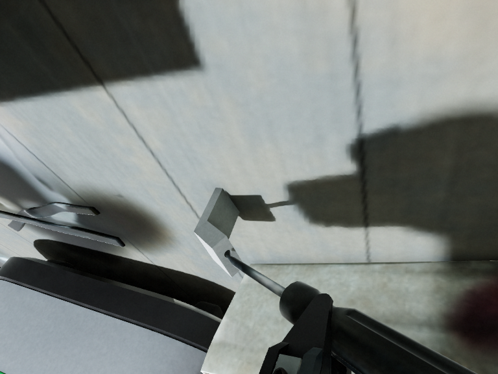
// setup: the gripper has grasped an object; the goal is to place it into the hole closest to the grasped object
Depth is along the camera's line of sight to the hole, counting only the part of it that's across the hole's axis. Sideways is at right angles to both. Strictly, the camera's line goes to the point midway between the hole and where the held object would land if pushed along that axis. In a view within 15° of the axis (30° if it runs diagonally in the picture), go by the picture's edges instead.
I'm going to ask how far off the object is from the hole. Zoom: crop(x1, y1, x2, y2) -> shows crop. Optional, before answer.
crop(170, 200, 270, 300)
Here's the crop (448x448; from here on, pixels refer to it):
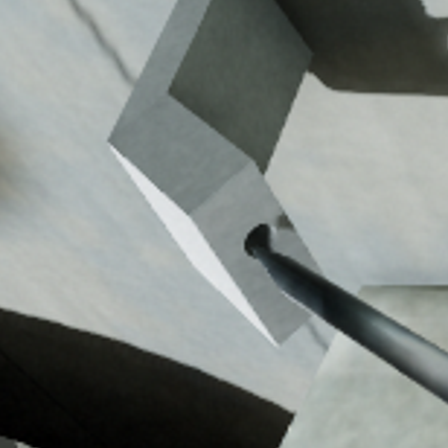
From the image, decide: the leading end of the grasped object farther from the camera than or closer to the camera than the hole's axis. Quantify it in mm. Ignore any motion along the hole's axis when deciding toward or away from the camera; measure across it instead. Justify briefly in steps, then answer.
Leading end at (261, 258), hole at (260, 241)
Gap along the axis ≈ 3.5 mm
Pushed straight in, it lands at (251, 249)
Its miss has a component of 1.7 px closer to the camera
Scale that way ≈ 4.16 px/mm
Offset = 1.7 / 4.16 = 0.4 mm
=> 0.4 mm closer
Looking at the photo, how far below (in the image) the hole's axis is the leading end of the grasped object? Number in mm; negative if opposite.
+2.1
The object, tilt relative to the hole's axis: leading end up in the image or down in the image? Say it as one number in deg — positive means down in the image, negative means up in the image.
+5
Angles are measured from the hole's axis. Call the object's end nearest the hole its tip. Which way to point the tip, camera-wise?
Toward the camera.
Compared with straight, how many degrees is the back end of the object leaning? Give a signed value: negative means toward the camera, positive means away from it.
-11°
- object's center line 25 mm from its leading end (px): (330, 303)
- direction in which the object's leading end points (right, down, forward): [-0.51, -0.07, 0.86]
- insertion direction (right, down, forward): [-0.57, -0.25, 0.78]
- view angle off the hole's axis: 42°
